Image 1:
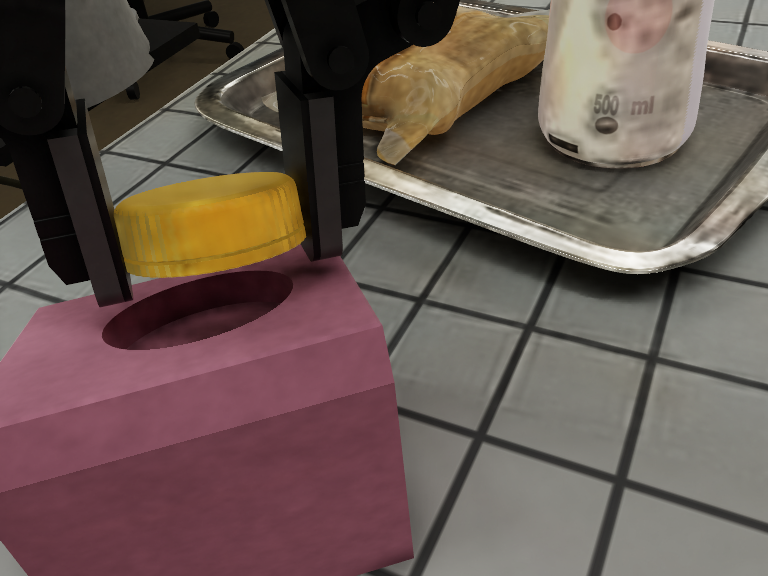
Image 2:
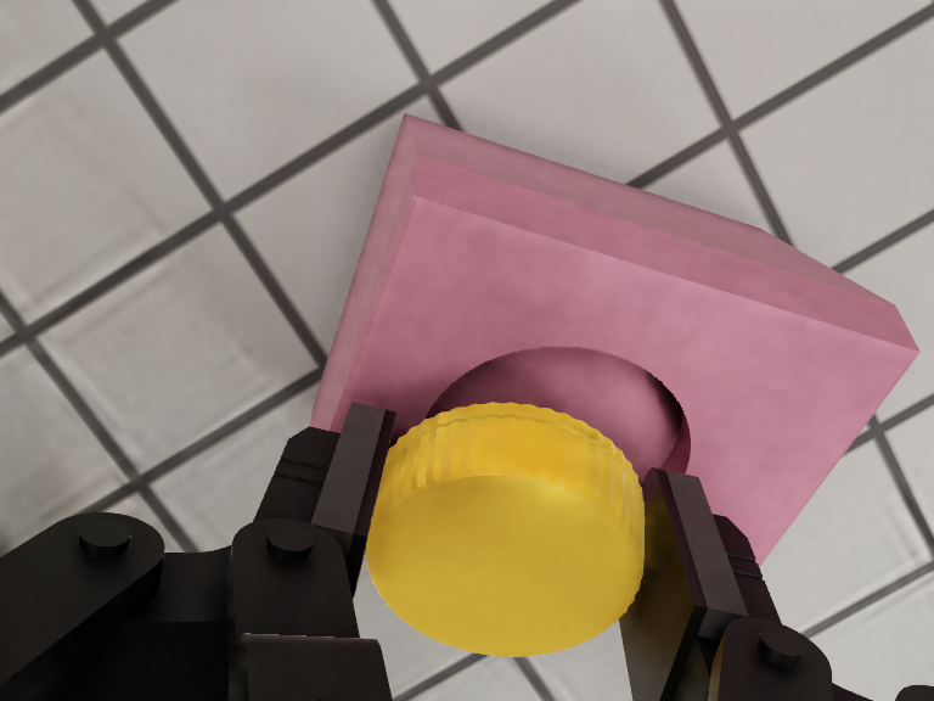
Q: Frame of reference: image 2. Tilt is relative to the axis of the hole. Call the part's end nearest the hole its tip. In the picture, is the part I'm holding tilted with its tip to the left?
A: No
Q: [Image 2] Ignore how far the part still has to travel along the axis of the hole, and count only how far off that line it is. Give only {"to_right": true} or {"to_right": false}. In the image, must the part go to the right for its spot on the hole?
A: {"to_right": true}
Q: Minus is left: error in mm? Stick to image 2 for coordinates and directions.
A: -7.3 mm
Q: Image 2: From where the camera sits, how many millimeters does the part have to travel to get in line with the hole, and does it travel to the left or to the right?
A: 7.3 mm, to the right
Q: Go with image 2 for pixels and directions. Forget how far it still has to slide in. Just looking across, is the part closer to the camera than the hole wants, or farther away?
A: closer
